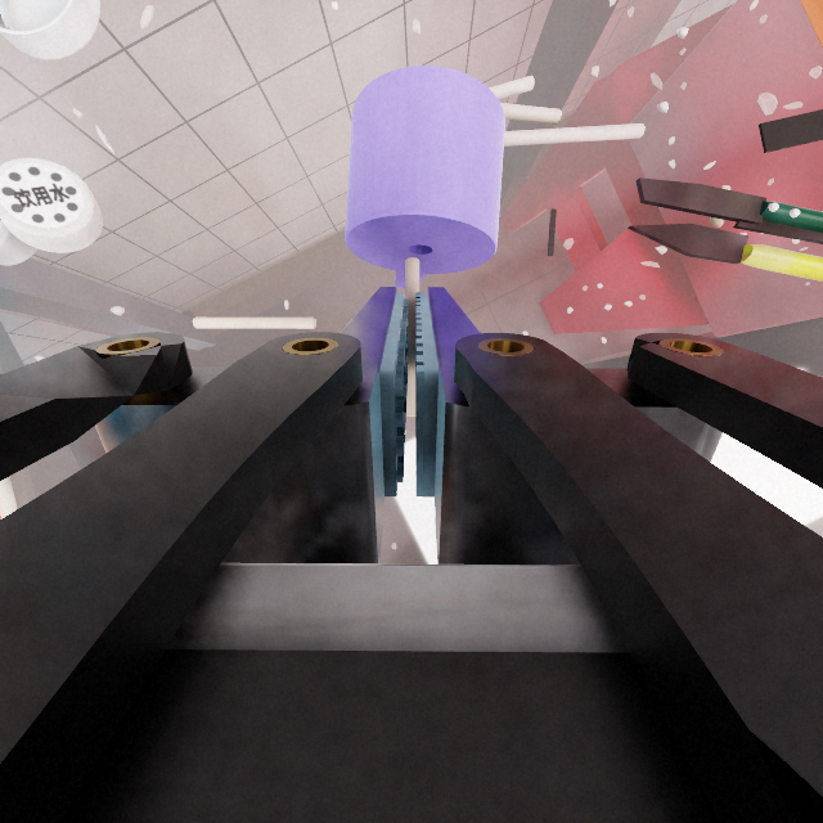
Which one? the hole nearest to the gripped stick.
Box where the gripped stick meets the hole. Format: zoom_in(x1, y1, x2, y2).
zoom_in(340, 220, 490, 370)
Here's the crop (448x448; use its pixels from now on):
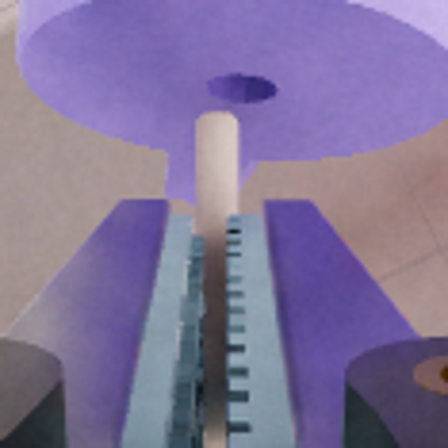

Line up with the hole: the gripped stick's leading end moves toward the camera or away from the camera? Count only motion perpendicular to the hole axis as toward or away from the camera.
Toward

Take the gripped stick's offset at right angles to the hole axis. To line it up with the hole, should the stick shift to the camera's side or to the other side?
the camera's side

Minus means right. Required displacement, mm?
-2 mm

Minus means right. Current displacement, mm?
2 mm

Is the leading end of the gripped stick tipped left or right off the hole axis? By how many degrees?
Left, 3.3°

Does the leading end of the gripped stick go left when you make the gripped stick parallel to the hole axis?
No
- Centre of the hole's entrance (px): [241, 89]
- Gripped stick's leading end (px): [217, 117]
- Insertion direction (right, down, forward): [0.06, -1.00, -0.02]
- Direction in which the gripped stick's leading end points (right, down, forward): [0.00, -1.00, 0.01]
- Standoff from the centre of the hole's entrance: 2 mm
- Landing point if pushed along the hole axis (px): [218, 100]
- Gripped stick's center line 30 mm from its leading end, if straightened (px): [198, 422]
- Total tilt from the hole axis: 3.7°
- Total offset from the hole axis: 4 mm
